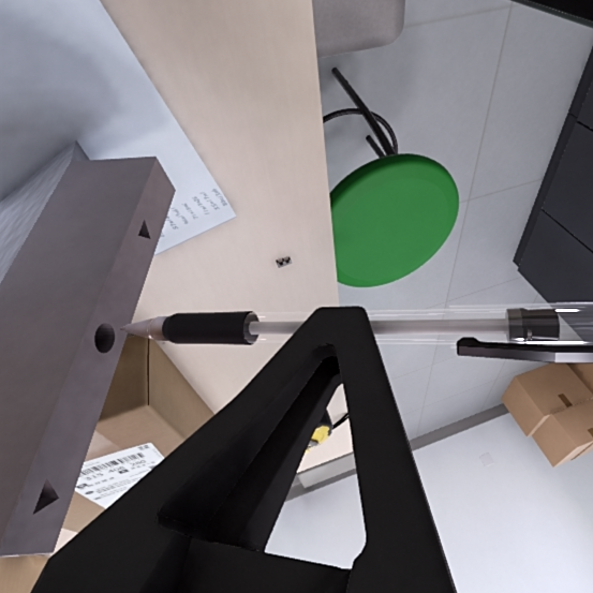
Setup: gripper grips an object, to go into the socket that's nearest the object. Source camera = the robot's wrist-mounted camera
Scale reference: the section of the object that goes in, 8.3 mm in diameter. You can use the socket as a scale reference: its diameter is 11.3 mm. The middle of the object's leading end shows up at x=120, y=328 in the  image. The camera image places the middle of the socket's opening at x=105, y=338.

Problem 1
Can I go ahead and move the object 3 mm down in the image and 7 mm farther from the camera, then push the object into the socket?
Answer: No. Tilt the object's tail end 14 degrees farther from the camera, pivoting on its leading end. Then make that move, and slide it straight in.
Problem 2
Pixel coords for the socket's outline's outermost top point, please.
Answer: x=105, y=322
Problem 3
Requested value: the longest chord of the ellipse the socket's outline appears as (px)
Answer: 31 px
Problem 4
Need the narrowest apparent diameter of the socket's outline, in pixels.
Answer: 20 px
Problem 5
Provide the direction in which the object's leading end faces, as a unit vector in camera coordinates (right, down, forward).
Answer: [-0.95, 0.04, 0.31]
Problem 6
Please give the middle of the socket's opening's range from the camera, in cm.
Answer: 17.1 cm
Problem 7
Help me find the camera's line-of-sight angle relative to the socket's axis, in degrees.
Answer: 55 degrees
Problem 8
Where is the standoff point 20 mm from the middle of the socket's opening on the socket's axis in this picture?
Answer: x=156, y=336
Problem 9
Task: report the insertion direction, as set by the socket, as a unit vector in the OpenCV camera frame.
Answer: [-1.00, 0.03, 0.08]
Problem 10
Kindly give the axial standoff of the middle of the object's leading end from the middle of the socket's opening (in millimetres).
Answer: 11 mm
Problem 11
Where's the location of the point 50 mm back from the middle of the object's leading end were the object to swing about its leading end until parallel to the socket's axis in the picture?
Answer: x=258, y=325
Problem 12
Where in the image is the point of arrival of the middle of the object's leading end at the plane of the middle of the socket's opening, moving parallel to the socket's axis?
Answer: x=92, y=329
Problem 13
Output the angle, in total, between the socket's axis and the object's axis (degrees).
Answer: 14 degrees
